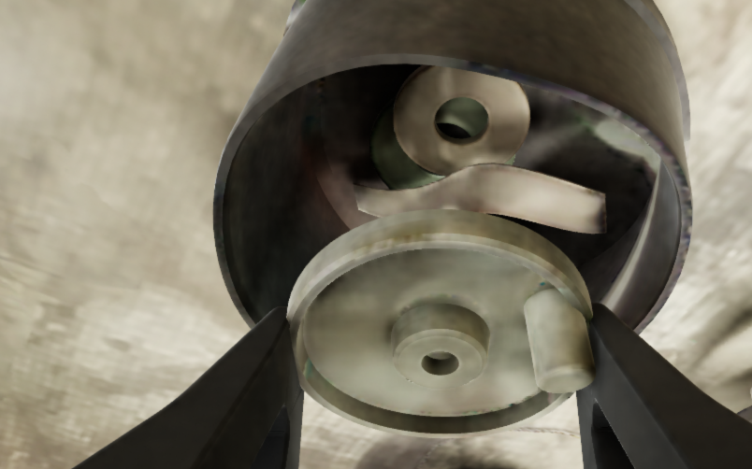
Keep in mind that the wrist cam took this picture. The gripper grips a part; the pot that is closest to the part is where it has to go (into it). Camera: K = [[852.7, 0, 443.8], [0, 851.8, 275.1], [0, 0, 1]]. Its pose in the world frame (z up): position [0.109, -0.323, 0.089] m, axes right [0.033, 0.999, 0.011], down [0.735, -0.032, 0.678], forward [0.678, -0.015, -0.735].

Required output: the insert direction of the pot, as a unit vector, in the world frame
[0.00, 0.00, -1.00]

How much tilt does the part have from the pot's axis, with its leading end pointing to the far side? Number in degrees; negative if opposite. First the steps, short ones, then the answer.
If it were straight, the part would be seen about 46° from end-on
It's seen about 47° from end-on
Its tail end leans 47 - 46 = 1° to the far side, so its leading end points to the near side
Answer: -1

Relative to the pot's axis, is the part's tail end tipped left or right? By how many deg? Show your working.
Leading end at (439, 322)
10 mm back along its center line: (438, 375)
If it were straight, that would be at (439, 374)
The difference has a component of 1.3 px left
At about 7.26 px/mm, that's 1.3 / 7.26 = 0.2 mm
Its tail end leans asin(0.2 / 10) = 1° that way, so its leading end points right
Answer: 1° left

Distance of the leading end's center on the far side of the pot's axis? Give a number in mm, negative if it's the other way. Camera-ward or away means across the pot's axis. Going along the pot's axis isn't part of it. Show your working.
Leading end at (439, 322), pot at (441, 272)
Gap along the axis ≈ 7.5 mm
Pushed straight in, it lands at (439, 286)
Its miss has a component of 14.0 px to the far side
Scale that way ≈ 4.82 px/mm
Offset = 14.0 / 4.82 = 2.9 mm
Answer: 2.9

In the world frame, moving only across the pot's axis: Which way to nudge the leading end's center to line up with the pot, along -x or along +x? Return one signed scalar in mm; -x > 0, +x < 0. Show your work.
Move right ≈ 0.4 mm, along [0.03, 1.00, 0.00]
Move to the far side ≈ -2.9 mm, along [1.00, -0.03, 0.00]
x: 0.4 × 0.03 + -2.9 × 1.0 = -2.9 mm
Answer: 2.9
